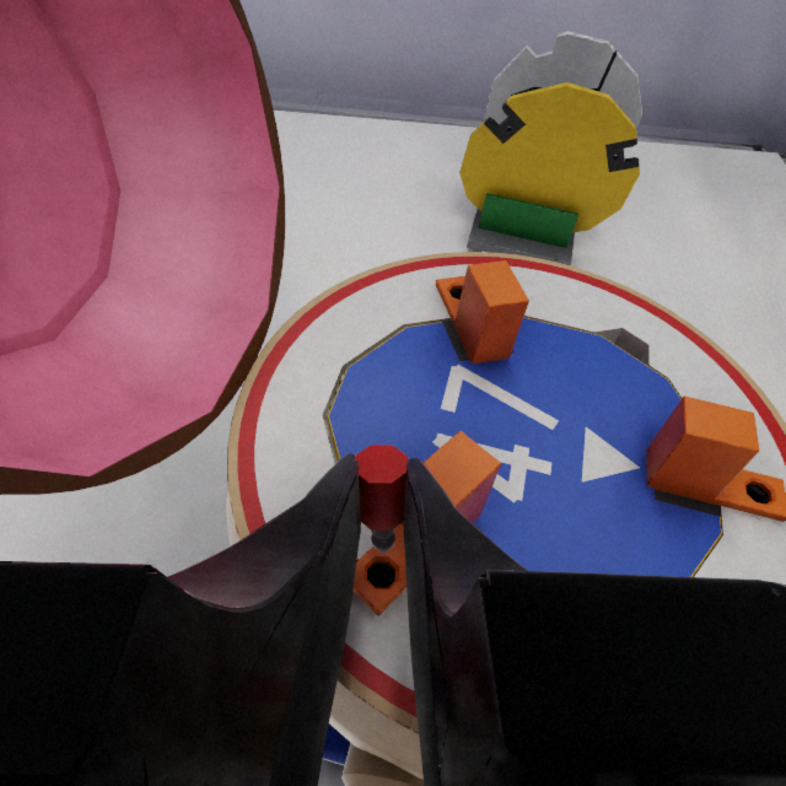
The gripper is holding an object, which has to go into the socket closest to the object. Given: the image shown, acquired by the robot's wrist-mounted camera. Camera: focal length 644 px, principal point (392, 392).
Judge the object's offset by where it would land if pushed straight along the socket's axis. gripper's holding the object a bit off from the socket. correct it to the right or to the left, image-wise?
to the right
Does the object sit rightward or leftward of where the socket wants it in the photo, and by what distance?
Leftward, 1 mm
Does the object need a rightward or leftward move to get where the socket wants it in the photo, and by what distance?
Rightward, 1 mm
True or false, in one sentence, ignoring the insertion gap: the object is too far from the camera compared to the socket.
True, it is too far from the camera.
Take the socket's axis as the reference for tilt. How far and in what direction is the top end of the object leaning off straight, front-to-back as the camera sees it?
11° away from the camera
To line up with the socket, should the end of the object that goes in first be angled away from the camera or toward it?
away
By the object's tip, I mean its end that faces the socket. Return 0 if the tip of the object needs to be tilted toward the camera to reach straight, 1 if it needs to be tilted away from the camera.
1
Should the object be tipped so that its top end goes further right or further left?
right
